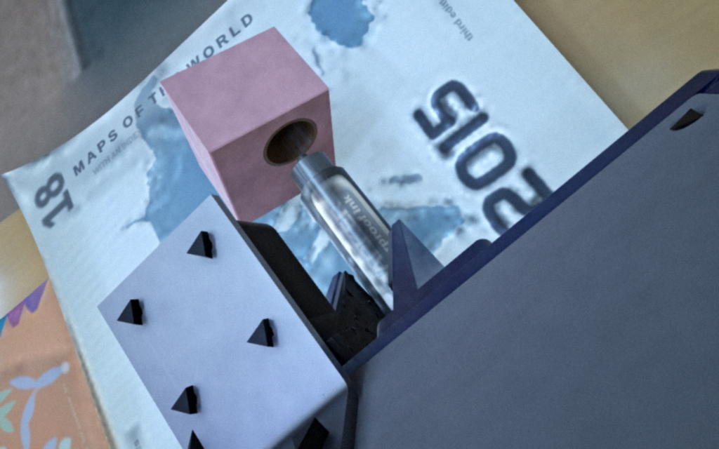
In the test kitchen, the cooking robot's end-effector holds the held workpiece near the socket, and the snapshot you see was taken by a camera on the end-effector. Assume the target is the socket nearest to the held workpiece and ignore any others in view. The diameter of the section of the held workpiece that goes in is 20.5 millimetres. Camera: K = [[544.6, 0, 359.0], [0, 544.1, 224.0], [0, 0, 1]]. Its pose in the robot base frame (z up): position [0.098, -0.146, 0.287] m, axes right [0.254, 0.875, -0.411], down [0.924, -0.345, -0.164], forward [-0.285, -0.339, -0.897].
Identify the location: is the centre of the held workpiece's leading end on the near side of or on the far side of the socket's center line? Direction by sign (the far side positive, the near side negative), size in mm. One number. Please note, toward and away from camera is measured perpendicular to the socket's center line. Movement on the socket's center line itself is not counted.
+0.1
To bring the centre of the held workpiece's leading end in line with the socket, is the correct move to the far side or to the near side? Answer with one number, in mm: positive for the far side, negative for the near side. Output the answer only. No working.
-0.1
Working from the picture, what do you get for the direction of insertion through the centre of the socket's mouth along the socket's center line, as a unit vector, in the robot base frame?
[-0.92, -0.39, 0.00]
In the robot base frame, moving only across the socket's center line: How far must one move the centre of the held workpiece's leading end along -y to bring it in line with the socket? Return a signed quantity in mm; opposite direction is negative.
-0.2
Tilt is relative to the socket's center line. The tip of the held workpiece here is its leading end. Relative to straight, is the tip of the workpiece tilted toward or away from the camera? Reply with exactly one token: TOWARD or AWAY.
TOWARD
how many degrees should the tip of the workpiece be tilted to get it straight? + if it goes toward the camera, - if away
-4.9°
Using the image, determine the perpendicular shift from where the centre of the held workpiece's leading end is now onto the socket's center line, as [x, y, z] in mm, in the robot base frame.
[-0.1, 0.2, 0.1]
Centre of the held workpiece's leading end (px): [300, 155]
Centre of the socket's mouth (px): [290, 142]
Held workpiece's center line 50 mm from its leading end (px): [376, 254]
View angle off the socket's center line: 55.7 degrees
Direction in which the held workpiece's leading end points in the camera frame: [-0.58, -0.75, 0.31]
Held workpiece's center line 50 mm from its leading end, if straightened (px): [375, 250]
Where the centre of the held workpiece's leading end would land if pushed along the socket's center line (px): [290, 143]
